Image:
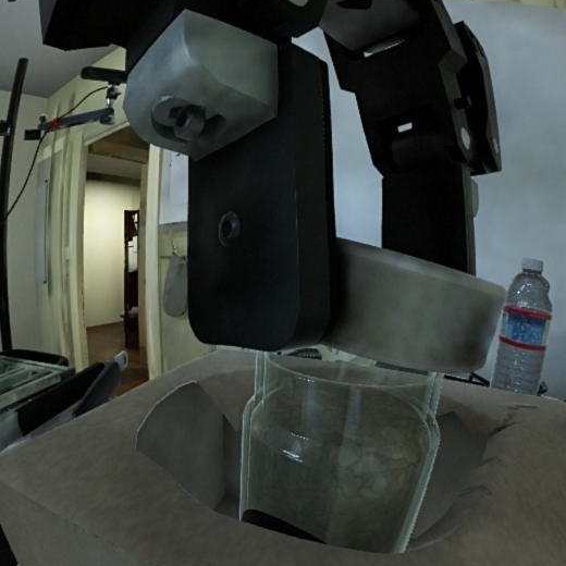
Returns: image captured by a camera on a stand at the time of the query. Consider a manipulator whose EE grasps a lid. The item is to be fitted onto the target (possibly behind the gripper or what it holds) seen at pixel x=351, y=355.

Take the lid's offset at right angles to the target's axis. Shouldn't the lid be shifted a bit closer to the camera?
No
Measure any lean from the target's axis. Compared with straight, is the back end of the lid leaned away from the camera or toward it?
Toward the camera
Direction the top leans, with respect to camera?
Toward the camera.
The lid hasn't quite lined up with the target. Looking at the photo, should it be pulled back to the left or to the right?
It should be pulled back to the left.
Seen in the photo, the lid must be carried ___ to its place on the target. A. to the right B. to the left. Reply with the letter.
B
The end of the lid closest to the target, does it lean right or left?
It leans left.
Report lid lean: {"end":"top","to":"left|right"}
{"end":"top","to":"right"}
